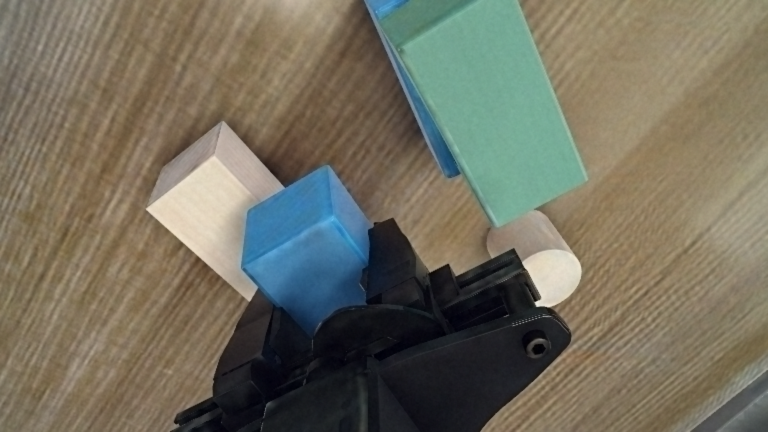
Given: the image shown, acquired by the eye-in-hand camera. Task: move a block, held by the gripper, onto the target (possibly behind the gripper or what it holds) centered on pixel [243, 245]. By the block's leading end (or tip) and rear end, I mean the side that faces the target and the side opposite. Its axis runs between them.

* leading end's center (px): (340, 254)
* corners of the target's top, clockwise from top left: (141, 208), (214, 155), (333, 278), (267, 319)
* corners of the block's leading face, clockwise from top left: (245, 208), (328, 162), (421, 294), (349, 330)
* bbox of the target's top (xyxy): [141, 155, 333, 319]
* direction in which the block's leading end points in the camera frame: [-0.12, -0.55, 0.83]
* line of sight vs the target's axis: 34.5 deg
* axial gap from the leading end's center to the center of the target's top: 10.6 mm
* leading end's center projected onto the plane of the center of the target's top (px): (337, 237)
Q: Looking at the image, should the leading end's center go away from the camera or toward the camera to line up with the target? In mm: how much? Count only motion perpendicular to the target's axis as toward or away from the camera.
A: away, 3.2 mm
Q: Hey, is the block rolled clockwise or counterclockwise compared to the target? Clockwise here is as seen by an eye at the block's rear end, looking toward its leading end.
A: clockwise
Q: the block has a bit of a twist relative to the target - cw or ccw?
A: cw
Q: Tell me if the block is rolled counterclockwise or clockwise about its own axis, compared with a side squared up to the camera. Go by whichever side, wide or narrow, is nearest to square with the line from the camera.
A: counterclockwise
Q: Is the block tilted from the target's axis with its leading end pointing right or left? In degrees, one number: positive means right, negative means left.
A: 0.7
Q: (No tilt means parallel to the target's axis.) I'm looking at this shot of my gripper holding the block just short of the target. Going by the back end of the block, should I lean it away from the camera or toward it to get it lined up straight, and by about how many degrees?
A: Toward the camera, 1.7°
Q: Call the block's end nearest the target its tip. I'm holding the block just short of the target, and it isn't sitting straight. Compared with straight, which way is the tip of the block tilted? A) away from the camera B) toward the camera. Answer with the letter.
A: B
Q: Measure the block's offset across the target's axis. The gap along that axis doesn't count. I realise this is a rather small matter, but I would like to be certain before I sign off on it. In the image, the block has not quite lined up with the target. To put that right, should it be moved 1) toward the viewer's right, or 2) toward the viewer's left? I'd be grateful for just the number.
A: 2
